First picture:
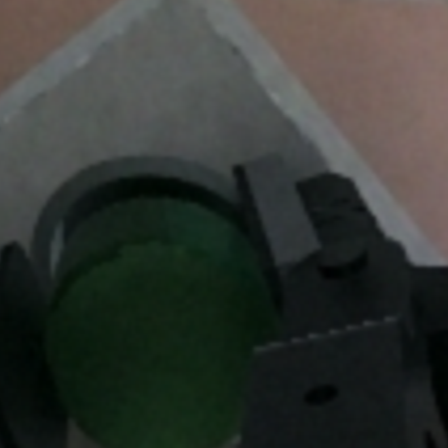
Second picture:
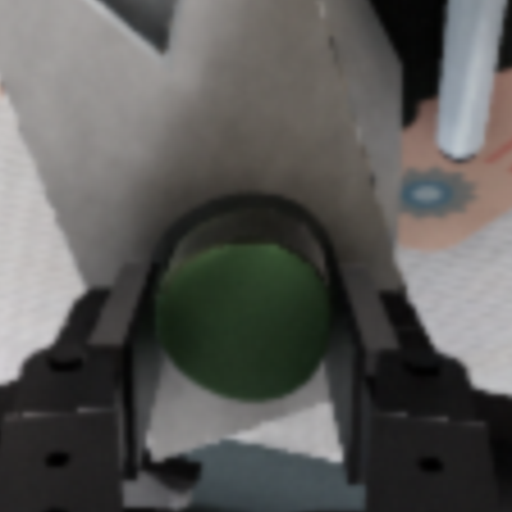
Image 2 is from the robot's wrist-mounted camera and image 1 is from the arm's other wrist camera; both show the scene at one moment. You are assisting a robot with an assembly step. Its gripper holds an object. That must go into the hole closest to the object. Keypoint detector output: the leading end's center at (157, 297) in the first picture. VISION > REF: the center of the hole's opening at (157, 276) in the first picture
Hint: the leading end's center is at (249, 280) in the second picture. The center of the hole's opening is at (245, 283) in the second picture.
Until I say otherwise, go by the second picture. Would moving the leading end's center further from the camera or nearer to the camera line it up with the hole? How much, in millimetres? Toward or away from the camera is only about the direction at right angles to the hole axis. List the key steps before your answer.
The second picture: leading end at (249, 280), hole at (245, 283)
The first picture: leading end at (157, 297), hole at (157, 276)
Let g be the gap along the axis, d the offset away from the second picture's camera, and s the offset to the right in the second picture
s ≈ 0.8 mm
In the second picture it looks -0.4 mm out along the axis: 0.39 g + 0.92 d - 0.01 s = -0.4
In the first picture it looks 2.8 mm out along the axis: 0.43 g - 0.69 d + 0.59 s = 2.8
Solving: g = 2.8 mm, d = -1.6 mm
Final answer: 1.6 mm further
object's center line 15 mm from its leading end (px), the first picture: (160, 345)
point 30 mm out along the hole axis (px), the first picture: (141, 388)
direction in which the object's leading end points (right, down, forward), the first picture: [0.05, -0.18, 0.98]
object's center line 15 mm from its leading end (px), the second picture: (248, 315)
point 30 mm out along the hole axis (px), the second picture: (261, 356)
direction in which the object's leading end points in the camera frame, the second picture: [0.01, -0.26, 0.96]
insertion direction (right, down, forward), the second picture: [-0.08, -0.25, 0.97]
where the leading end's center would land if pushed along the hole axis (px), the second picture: (247, 275)
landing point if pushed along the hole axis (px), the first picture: (158, 288)
